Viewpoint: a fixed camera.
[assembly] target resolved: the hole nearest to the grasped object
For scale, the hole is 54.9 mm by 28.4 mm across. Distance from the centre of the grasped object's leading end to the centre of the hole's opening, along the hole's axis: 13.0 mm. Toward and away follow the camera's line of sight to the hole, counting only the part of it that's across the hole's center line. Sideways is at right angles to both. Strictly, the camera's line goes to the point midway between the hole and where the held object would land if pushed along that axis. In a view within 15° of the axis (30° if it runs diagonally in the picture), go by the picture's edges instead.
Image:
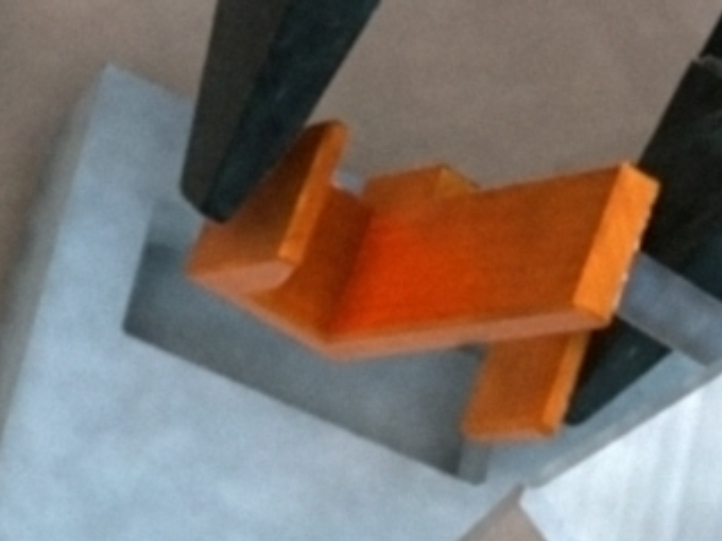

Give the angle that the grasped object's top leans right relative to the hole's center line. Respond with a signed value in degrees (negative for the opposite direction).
+20
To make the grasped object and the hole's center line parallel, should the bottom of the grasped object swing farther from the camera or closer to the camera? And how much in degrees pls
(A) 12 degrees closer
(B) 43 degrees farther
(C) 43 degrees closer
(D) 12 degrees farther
A
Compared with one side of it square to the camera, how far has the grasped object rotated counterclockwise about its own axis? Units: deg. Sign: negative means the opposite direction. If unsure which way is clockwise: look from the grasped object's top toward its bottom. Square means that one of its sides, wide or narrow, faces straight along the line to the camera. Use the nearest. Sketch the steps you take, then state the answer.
Across its bottom, its midline runs from (334,363) to (398,195)
Square to the camera, that would run from (381,372) to (351,185)
So it's rolled about 34° clockwise
=> -34
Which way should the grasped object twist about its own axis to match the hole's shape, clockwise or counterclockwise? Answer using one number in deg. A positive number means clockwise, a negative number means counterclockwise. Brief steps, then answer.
Across its bottom, its midline runs from (334,363) to (398,195)
Matched to the hole, that would run from (334,363) to (399,196)
So it's rolled about 1° counterclockwise
=> +1
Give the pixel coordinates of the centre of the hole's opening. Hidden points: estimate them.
(324,327)
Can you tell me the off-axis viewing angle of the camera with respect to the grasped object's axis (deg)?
34
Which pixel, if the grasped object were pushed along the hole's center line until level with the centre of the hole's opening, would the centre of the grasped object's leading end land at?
(324,324)
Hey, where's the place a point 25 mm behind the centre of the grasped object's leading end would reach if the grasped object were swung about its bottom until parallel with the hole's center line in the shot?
(451,186)
